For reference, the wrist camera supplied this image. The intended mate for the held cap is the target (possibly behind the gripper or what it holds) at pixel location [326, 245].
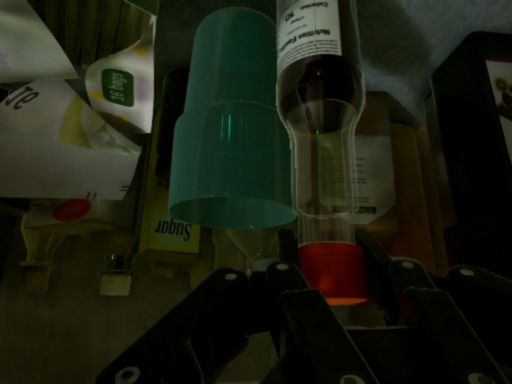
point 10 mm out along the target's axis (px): (327, 267)
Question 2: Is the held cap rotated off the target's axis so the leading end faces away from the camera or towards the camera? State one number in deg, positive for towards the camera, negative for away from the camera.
-5
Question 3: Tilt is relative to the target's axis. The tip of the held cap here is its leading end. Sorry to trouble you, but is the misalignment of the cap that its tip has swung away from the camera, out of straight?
Yes
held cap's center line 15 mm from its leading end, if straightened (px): (327, 284)
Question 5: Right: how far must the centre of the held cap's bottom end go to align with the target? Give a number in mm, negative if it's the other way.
+0.4
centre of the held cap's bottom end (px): (325, 250)
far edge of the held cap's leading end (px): (326, 258)
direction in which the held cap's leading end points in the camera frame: [-0.01, -0.92, 0.40]
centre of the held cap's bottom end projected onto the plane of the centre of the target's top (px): (325, 245)
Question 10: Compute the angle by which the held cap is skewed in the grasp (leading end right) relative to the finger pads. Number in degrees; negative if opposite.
0
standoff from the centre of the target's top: 2.4 mm
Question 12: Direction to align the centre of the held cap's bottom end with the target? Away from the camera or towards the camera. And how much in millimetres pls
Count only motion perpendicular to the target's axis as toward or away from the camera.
Hard to tell from this view: probably between 3.0 mm towards and 10.0 mm away. I'd look again from closer, or from another side.
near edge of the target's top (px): (326, 241)
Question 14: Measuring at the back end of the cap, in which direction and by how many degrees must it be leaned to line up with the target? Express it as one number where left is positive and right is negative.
+3°
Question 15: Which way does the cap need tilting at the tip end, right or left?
Right
